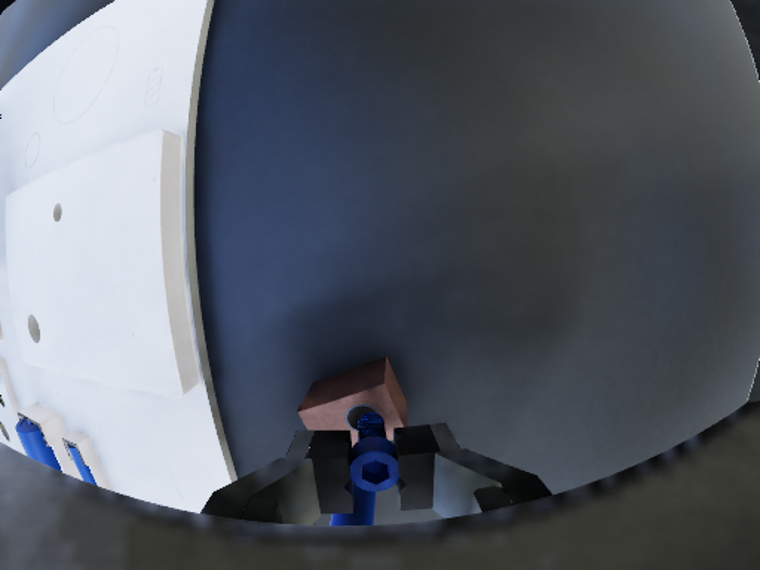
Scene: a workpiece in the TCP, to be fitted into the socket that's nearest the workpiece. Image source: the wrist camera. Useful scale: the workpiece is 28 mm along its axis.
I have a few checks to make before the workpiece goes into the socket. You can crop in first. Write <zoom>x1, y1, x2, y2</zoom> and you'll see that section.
<zoom>300, 360, 450, 510</zoom>
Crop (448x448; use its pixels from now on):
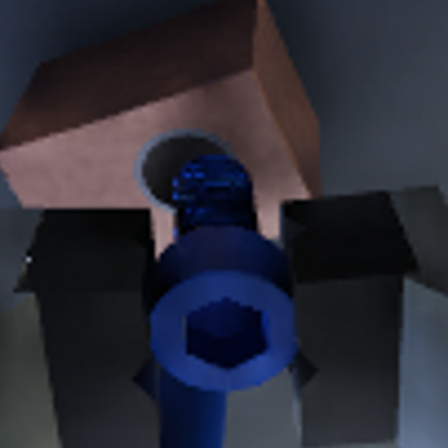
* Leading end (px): x=213, y=185
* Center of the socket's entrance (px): x=187, y=173
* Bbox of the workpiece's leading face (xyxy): [174, 151, 252, 218]
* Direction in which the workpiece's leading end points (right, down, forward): [-0.04, -0.06, 1.00]
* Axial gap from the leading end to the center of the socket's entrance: 2.3 mm
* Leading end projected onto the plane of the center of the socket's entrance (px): x=214, y=174
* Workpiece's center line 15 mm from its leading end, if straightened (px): x=202, y=266
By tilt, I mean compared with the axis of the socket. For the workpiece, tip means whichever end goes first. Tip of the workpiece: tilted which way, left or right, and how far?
4° to the left
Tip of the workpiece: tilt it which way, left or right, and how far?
4° to the right
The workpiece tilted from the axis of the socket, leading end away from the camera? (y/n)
Yes
